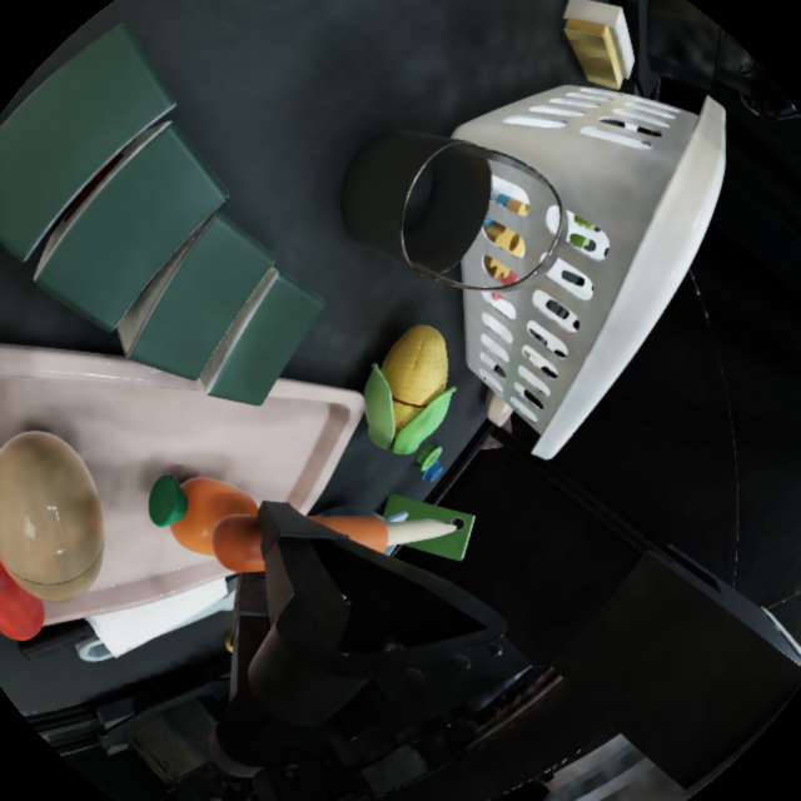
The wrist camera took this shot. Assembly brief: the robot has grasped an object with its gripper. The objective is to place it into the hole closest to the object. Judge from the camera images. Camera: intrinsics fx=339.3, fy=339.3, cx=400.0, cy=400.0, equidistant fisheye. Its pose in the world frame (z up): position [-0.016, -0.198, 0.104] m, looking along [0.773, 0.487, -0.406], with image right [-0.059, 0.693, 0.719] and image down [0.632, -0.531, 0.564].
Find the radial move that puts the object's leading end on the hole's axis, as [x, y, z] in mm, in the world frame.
[0.9, -1.9, -4.0]
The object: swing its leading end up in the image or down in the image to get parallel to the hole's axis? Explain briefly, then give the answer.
Leading end at x=447, y=525
50 mm back along its center line: x=403, y=532
If it were straight, that would be at x=438, y=525
The difference has a component of 5.9 px down in the image
At about 1.86 px/mm, that's 5.9 / 1.86 = 3.2 mm
Its tail end leans asin(3.2 / 50) = 4° that way, so its leading end points up in the image
Final answer: Down
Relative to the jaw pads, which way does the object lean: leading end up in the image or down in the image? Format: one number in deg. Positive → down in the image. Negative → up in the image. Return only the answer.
0
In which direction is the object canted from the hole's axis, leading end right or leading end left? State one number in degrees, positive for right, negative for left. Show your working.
Leading end at x=447, y=525
50 mm back along its center line: x=403, y=532
If it were straight, that would be at x=438, y=525
The difference has a component of 35.7 px left
At about 1.87 px/mm, that's 35.7 / 1.87 = 19.1 mm
Its tail end leans asin(19.1 / 50) = 22° that way, so its leading end points right
Final answer: +22
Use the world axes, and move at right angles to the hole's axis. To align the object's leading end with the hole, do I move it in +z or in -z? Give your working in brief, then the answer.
Move right ≈ -4.4 mm, along [-0.28, 0.61, 0.74]
Move down in the image ≈ -1.2 mm, along [0.31, -0.67, 0.67]
z: -4.4 × 0.74 + -1.2 × 0.67 = -4.1 mm
Final answer: -z
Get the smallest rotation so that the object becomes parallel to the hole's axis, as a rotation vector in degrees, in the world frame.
[-6, 13, -18]
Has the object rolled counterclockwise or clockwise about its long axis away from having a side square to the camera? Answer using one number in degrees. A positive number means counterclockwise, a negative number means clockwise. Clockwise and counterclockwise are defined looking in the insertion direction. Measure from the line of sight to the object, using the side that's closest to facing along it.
-26
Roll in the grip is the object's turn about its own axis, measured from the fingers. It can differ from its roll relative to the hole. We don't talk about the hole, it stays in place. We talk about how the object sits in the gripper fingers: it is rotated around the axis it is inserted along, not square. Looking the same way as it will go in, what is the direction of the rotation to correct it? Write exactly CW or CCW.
CW
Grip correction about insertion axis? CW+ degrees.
+20°
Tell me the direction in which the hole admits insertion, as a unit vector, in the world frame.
[0.91, 0.42, 0.00]
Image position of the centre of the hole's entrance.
x=457, y=524
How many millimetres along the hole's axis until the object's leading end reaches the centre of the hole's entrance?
Hard to tell when looking along the axis: probably 121 to 160 mm. A side view would help.
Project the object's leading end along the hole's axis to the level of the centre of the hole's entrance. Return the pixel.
x=461, y=524
